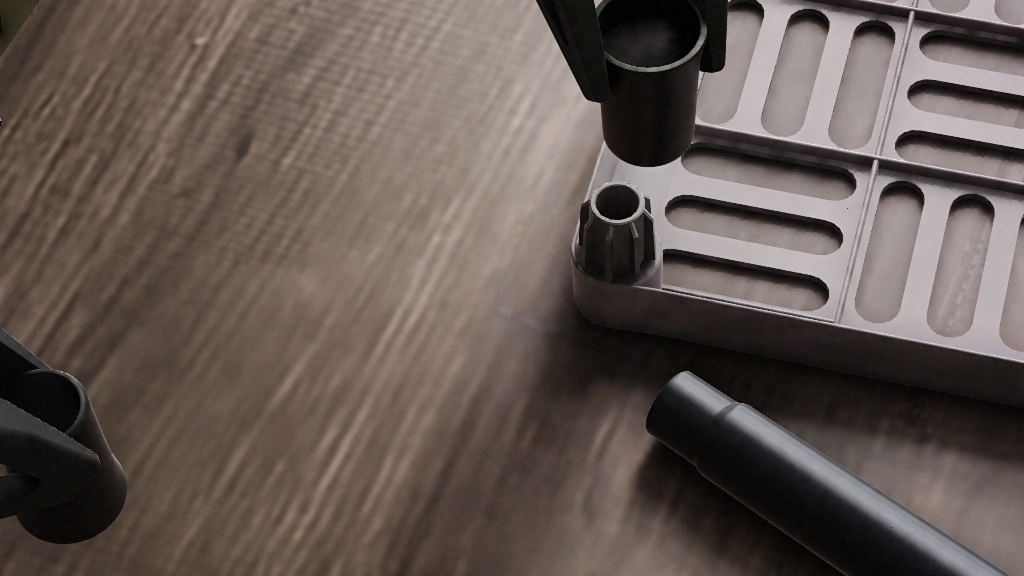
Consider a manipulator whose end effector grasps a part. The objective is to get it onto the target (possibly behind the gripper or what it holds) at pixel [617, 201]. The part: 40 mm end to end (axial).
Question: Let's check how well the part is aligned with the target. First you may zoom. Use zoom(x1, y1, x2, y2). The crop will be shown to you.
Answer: zoom(490, 0, 800, 310)
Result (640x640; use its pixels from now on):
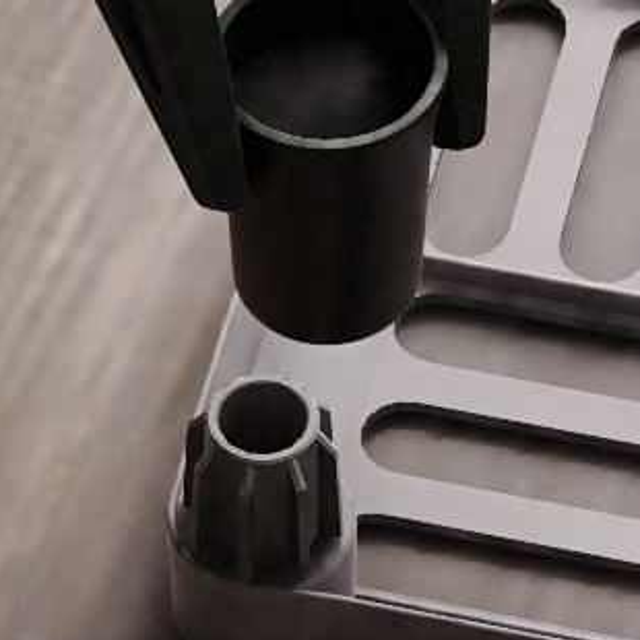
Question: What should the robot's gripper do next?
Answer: Move the part 7.7 mm to the left and 2.6 mm away from the viewer. Then guide it straight on.
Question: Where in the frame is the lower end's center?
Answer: (327, 277)
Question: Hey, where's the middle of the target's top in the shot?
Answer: (263, 416)
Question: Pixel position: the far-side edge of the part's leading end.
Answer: (327, 204)
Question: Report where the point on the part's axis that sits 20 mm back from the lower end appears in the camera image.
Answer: (327, 169)
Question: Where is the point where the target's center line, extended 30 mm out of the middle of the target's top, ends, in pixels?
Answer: (263, 261)
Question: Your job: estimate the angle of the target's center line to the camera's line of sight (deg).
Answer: 38
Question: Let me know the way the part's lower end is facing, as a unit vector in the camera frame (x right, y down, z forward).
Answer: [0.04, 0.58, 0.81]
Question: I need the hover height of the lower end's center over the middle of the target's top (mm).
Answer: 30.3
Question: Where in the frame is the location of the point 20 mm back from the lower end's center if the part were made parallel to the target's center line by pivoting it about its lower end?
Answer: (329, 167)
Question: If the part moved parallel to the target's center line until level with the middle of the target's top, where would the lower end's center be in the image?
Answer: (325, 433)
